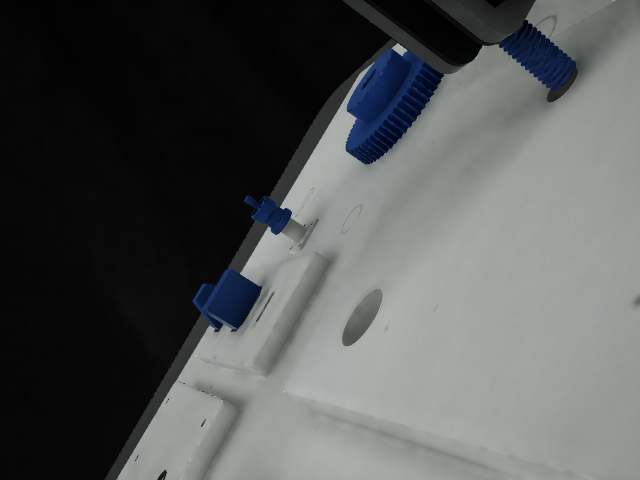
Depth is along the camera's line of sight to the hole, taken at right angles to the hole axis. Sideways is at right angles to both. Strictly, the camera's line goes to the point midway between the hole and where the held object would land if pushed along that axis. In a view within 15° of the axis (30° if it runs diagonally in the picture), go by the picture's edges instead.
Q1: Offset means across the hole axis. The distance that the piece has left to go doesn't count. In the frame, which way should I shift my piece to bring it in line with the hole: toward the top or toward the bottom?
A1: bottom
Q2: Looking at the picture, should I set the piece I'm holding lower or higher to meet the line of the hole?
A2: lower
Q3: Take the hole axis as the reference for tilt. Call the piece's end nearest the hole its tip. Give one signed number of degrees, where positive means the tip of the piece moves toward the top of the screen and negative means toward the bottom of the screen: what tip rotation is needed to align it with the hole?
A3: 2
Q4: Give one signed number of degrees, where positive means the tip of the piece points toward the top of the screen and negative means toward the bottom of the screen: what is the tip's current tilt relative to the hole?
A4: -2
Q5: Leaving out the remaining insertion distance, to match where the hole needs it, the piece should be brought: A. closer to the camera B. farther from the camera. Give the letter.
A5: B
